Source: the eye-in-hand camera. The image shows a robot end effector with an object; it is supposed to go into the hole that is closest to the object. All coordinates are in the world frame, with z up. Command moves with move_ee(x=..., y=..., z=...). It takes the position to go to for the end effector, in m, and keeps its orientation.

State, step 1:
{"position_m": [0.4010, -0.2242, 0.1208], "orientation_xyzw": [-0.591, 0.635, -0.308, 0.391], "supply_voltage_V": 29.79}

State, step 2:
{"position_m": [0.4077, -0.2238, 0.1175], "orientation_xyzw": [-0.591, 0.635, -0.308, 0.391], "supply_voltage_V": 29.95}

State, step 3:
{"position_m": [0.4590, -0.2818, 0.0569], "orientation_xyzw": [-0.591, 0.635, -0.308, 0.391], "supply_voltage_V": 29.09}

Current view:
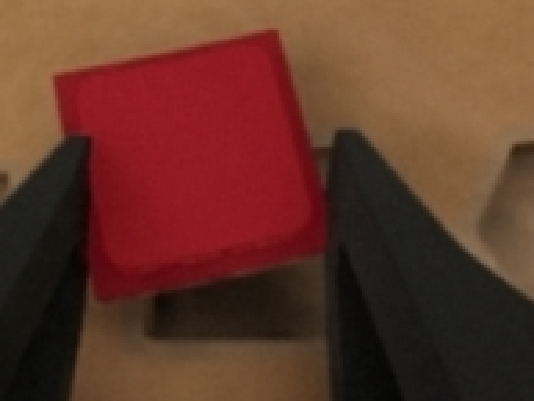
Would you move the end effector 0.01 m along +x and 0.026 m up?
move_ee(x=0.4690, y=-0.2818, z=0.0829)

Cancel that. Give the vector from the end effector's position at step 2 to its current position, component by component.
[0.0513, -0.0580, -0.0606]
